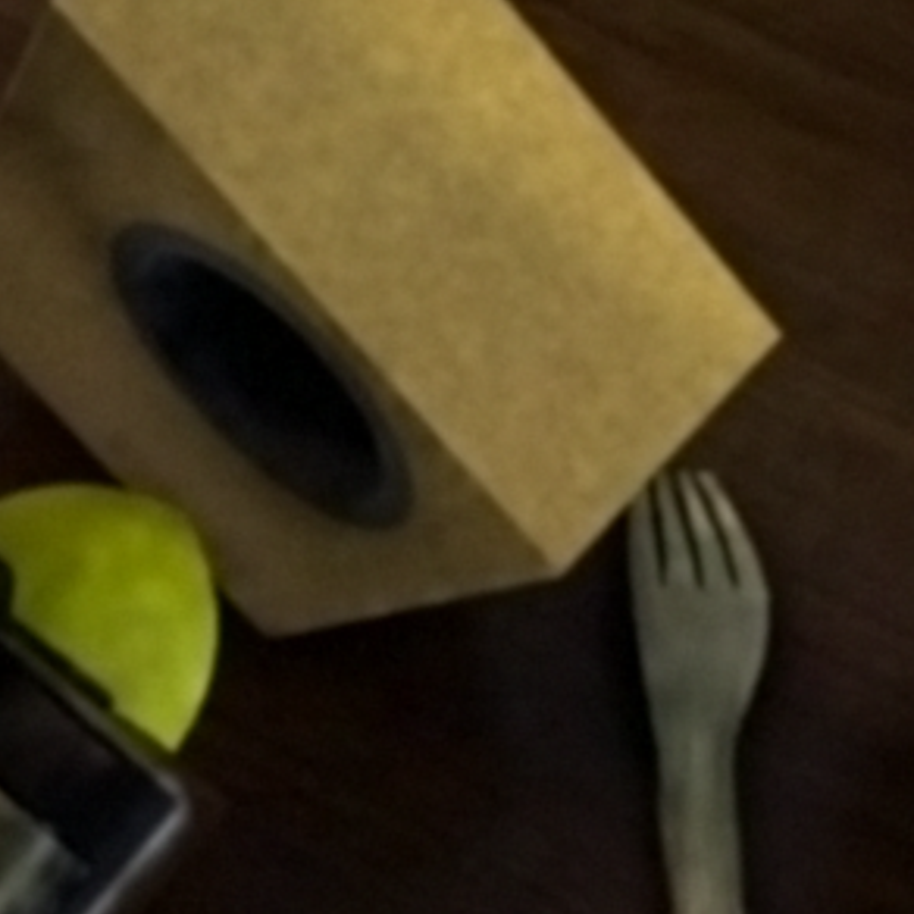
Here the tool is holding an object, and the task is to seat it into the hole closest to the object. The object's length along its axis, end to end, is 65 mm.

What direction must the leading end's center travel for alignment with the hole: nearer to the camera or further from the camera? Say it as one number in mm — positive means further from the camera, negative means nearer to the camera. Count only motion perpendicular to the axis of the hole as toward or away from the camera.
-5.6
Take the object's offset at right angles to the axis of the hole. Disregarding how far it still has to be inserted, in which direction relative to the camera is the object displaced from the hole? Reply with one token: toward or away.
away
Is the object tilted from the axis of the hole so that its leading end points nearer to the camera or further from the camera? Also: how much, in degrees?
nearer, 1°
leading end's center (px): [181, 516]
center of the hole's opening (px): [257, 383]
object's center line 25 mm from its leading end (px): [63, 636]
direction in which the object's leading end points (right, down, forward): [0.66, -0.71, 0.26]
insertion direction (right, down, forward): [0.66, -0.69, 0.28]
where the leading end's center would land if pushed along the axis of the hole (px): [276, 422]
